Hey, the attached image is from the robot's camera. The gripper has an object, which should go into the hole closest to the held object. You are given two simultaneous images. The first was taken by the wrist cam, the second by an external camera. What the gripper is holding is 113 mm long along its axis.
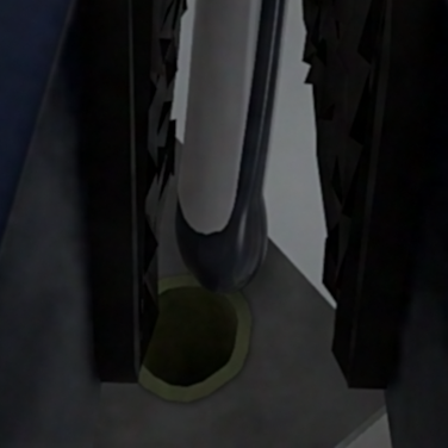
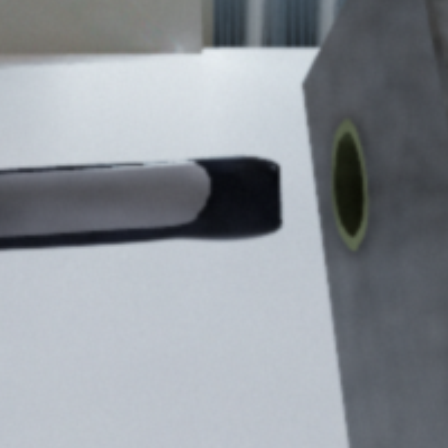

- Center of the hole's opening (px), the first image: (185, 332)
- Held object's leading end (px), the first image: (218, 266)
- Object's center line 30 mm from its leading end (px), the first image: (231, 47)
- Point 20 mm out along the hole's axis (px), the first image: (149, 210)
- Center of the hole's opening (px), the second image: (348, 184)
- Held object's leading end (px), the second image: (281, 196)
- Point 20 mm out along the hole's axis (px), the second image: (185, 190)
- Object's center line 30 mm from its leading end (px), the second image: (44, 204)
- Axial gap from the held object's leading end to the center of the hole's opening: 7.2 mm
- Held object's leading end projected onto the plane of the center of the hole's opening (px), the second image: (335, 194)
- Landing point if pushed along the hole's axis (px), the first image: (229, 307)
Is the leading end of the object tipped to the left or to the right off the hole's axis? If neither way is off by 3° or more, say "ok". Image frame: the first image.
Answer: Left
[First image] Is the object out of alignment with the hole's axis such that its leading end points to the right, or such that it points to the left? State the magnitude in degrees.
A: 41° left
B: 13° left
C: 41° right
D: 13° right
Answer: B
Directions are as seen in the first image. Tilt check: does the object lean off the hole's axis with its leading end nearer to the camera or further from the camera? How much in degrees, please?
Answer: 0°
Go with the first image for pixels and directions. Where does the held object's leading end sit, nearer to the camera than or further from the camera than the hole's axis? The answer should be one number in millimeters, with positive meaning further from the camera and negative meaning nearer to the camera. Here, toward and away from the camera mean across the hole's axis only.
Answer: 1.2
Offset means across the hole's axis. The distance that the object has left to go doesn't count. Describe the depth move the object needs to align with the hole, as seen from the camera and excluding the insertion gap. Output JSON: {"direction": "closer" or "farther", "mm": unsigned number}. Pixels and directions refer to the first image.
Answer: {"direction": "closer", "mm": 1.2}
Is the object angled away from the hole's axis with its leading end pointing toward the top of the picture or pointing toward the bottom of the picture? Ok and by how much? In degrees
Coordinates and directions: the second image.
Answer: 0°
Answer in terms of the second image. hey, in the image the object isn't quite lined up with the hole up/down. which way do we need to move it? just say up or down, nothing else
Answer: up
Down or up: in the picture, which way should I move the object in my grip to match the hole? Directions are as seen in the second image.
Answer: up
